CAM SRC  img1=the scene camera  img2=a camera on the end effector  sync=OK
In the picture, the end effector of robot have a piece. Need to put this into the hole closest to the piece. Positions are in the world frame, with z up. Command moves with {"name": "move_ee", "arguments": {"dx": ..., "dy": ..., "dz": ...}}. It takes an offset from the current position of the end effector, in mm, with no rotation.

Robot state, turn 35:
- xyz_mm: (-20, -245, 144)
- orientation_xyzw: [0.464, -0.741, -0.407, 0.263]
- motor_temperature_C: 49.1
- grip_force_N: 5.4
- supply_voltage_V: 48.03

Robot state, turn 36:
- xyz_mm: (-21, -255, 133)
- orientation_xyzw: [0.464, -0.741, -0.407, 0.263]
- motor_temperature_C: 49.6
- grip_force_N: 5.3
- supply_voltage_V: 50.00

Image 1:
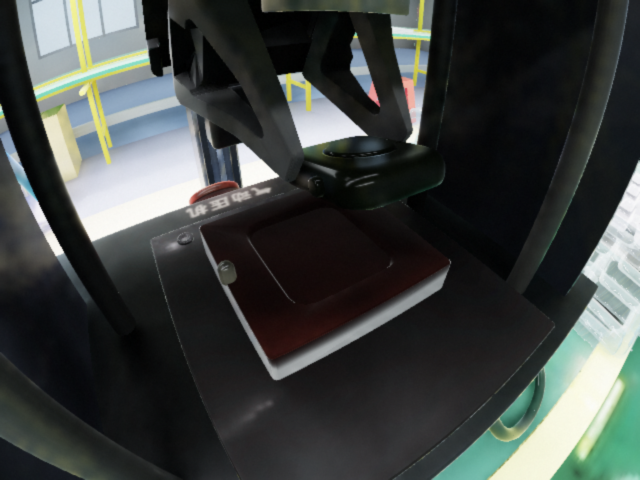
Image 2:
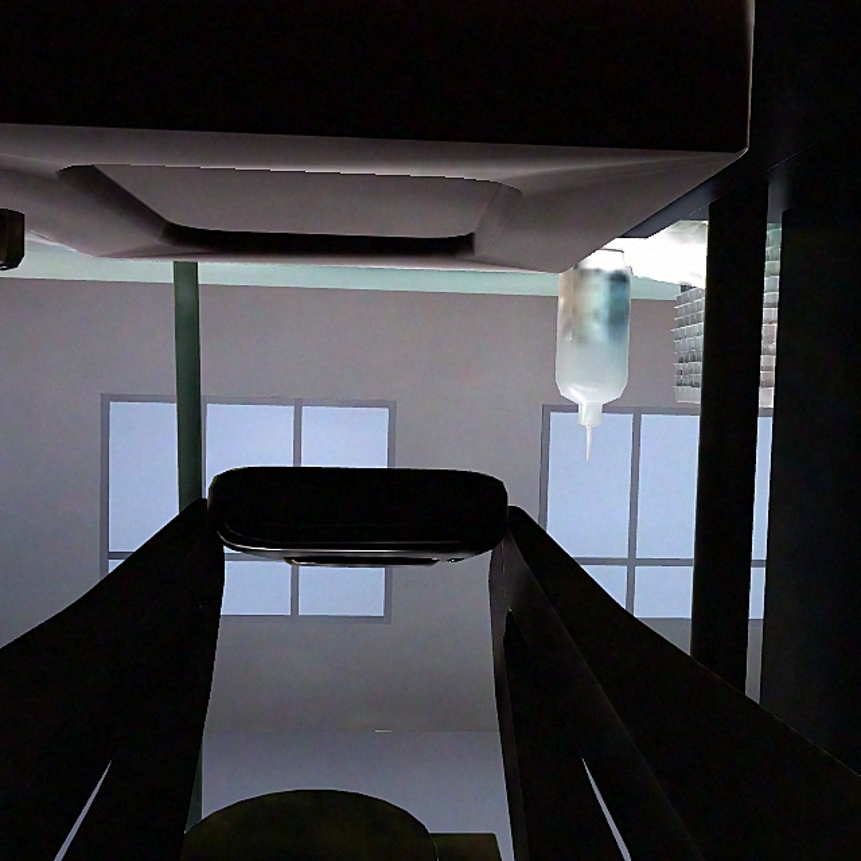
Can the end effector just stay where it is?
{"name": "move_ee", "arguments": {"dx": 0, "dy": 0, "dz": 0}}
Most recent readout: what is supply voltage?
50.00 V
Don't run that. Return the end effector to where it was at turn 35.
{"name": "move_ee", "arguments": {"dx": 1, "dy": 10, "dz": 11}}
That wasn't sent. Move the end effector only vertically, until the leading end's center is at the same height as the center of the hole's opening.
{"name": "move_ee", "arguments": {"dx": 0, "dy": 0, "dz": -35}}
